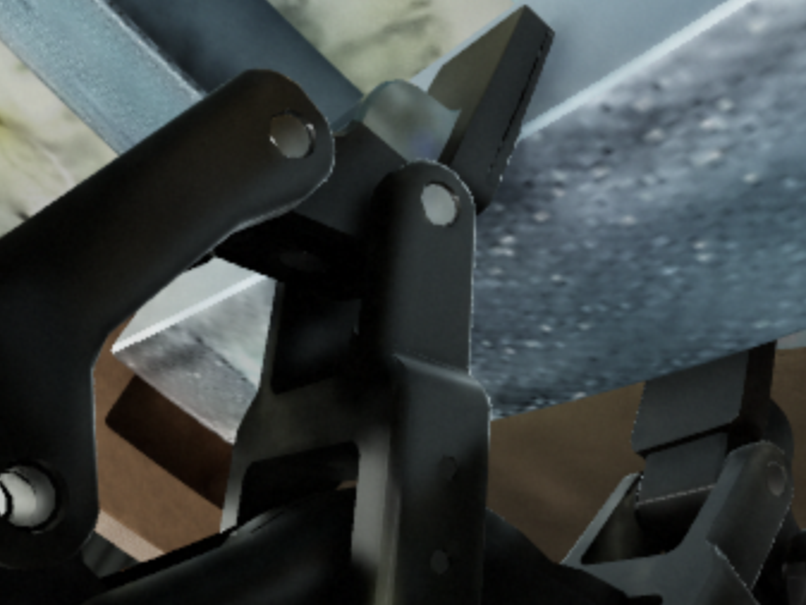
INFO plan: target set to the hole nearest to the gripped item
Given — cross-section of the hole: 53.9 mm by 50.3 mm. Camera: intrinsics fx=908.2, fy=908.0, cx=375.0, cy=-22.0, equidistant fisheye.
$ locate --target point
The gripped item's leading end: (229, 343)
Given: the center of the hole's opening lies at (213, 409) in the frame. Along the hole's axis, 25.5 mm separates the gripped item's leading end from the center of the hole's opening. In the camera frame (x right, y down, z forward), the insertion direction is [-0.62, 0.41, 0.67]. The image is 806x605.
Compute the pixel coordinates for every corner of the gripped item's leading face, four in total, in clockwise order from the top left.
(202, 222), (336, 333), (261, 467), (108, 351)
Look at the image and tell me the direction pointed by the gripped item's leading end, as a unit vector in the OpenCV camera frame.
[-0.56, 0.50, 0.66]
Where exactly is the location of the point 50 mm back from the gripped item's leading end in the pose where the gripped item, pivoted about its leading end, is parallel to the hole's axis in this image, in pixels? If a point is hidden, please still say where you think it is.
(334, 323)
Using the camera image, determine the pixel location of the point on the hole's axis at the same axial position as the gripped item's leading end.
(256, 406)
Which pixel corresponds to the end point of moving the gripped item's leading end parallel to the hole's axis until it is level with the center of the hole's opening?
(188, 351)
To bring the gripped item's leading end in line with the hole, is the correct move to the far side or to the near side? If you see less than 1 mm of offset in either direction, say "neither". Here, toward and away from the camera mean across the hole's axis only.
far side
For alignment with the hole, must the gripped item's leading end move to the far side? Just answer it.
yes
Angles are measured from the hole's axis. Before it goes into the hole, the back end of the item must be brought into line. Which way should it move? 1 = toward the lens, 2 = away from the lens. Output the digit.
2
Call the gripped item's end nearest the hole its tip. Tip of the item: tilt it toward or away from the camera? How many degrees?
Toward, 3°
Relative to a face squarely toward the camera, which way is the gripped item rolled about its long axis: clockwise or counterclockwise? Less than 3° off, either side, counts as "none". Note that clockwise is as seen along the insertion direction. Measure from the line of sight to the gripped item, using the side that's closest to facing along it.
counterclockwise
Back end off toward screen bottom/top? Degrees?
Toward screen top, 5°
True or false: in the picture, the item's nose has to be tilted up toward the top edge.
True
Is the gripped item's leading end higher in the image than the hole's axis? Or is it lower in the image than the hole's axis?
higher
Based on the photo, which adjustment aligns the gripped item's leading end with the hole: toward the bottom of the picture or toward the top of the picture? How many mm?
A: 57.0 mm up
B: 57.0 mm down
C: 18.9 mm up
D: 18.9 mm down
D
